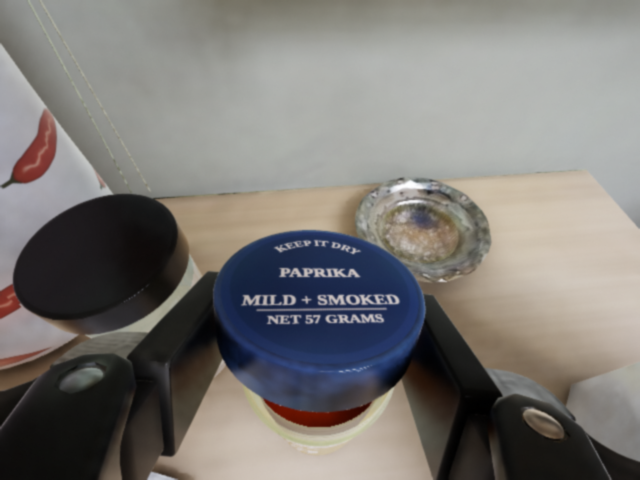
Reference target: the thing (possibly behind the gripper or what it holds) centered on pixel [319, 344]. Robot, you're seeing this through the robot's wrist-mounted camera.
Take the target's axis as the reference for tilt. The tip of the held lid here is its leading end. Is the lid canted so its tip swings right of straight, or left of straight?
Left
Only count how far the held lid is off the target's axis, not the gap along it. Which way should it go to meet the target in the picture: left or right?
Right
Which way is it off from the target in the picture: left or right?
Left
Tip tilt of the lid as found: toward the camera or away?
As found, the tip is tilted 22° toward the camera.
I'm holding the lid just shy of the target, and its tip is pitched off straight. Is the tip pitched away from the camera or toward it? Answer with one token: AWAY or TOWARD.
TOWARD
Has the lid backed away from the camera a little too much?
Yes
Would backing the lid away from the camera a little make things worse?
Yes
